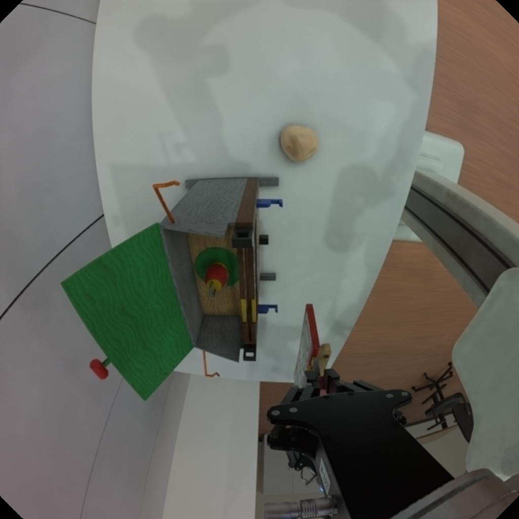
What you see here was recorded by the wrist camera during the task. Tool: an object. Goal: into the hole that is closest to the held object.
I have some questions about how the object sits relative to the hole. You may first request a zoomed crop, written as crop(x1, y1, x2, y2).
crop(260, 310, 360, 410)
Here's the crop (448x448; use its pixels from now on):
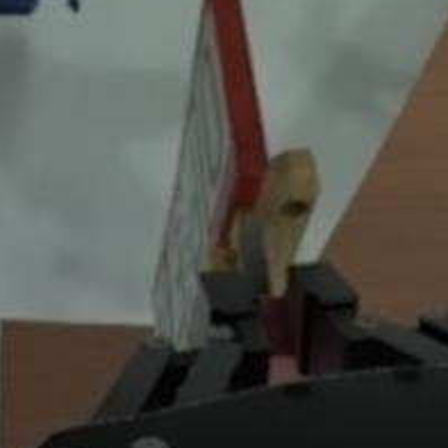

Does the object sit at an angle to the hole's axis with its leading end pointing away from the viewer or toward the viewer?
Toward

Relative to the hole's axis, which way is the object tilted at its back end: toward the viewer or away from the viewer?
Away

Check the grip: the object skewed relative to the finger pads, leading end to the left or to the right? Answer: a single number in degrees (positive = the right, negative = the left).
0

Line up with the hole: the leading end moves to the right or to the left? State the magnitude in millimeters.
9.2 mm right

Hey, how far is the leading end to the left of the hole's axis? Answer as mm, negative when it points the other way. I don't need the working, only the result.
9.2

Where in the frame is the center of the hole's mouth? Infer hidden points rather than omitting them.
[293, 208]

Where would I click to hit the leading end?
[247, 217]

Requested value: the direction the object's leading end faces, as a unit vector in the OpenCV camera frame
[-0.01, -0.67, 0.74]

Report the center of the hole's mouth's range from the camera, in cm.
22.1 cm

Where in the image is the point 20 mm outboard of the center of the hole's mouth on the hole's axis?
[308, 295]

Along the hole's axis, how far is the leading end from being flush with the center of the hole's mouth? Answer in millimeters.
1.3 mm

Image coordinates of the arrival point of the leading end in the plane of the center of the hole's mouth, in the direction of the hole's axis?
[246, 212]
